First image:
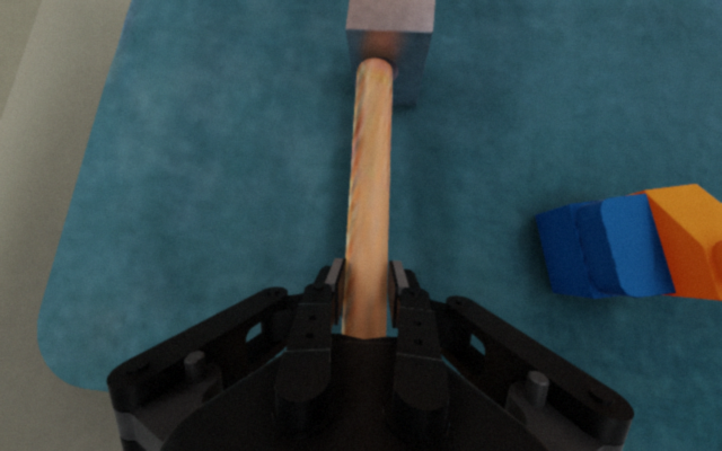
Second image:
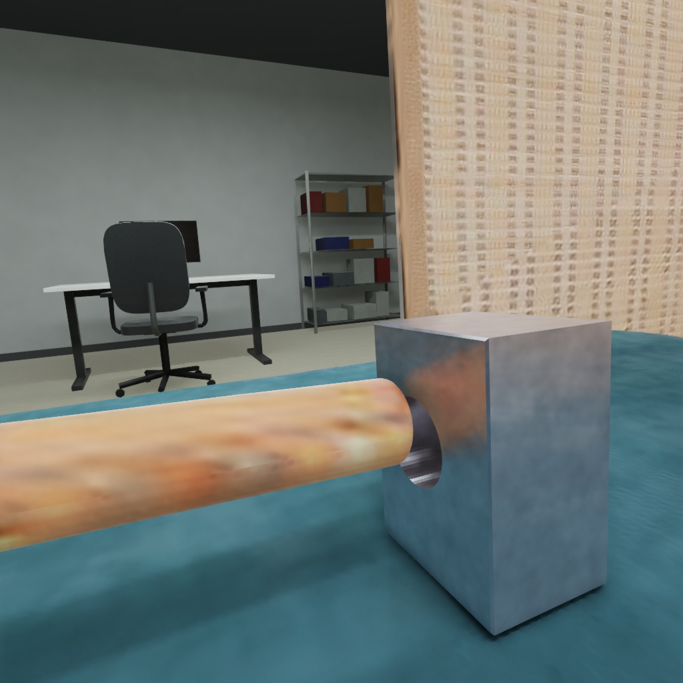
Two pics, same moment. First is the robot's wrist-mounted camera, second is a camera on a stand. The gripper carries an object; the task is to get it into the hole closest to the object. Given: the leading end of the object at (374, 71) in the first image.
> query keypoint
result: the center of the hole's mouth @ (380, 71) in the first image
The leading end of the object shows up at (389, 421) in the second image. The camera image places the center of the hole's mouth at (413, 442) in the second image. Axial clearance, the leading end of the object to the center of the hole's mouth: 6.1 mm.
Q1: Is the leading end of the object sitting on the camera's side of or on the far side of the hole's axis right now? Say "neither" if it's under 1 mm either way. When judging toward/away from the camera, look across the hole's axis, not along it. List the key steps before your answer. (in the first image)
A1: The first image: leading end at (374, 71), hole at (380, 71)
The second image: leading end at (389, 421), hole at (413, 442)
Let g be the gap along the axis, d the offset away from the first image's camera, and s the offset to the right in the first image
s ≈ -4.0 mm
In the first image it looks 0.5 mm out along the axis: 0.77 g + 0.63 d + 0.01 s = 0.5
In the second image it looks -7.7 mm across the axis (down is positive): 0.87 d + 0.49 s = -7.7
Solving: g = 6.1 mm, d = -6.6 mm
Answer: camera's side

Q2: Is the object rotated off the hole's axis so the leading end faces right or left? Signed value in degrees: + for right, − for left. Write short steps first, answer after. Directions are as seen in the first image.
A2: Leading end at (374, 71)
50 mm back along its center line: (372, 133)
If it were straight, that would be at (367, 135)
The difference has a component of 4.3 px right
At about 1.44 px/mm, that's 4.3 / 1.44 = 3.0 mm
Its back end leans asin(3.0 / 50) = 3° that way, so its leading end points left
Answer: -3

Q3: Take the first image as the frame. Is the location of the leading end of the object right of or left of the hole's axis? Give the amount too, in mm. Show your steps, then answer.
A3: Leading end at (374, 71), hole at (380, 71)
Gap along the axis ≈ 6.1 mm
Pushed straight in, it lands at (375, 64)
Its miss has a component of 5.3 px left
Scale that way ≈ 1.34 px/mm
Offset = 5.3 / 1.34 = 4.0 mm
Answer: left, 4.0 mm

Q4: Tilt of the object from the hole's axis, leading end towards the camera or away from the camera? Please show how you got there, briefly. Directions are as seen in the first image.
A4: If it were straight, the object would be seen about 51° from end-on
It's seen about 47° from end-on
Its back end leans 51 - 47 = 4° towards the camera, so its leading end points away from the camera
Answer: away
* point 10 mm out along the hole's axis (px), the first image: (378, 83)
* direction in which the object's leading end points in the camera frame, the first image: [0.05, -0.97, 0.22]
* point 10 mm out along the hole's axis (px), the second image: (384, 449)
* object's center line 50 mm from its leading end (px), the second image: (221, 448)
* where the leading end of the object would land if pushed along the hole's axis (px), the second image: (406, 417)

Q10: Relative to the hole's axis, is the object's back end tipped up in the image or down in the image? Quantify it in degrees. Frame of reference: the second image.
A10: up, 2°

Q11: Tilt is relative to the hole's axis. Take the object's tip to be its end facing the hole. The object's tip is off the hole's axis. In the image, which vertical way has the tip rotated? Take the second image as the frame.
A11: Down
